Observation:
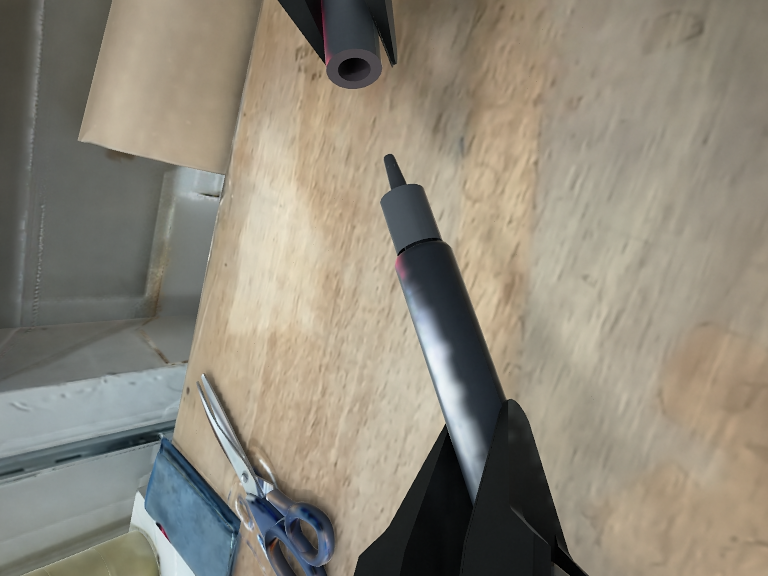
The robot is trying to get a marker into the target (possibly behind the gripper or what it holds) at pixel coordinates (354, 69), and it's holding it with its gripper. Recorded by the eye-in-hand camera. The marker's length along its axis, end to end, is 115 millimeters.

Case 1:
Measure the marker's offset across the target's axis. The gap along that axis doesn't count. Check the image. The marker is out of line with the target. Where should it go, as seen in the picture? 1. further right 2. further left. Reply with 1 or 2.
2
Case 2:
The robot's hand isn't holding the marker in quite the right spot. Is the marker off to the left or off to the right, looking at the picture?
It's off to the right.
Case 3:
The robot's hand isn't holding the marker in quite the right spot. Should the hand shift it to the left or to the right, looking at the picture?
It should shift it to the left.
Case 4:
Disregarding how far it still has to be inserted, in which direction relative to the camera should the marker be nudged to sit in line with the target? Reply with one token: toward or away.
toward
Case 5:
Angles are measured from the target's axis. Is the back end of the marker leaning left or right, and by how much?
Right, 11°
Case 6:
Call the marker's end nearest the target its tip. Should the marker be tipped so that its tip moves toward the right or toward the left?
Its tip should move toward the right.
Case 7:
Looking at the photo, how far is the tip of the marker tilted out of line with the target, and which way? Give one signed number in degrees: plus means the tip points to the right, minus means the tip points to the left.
-11°
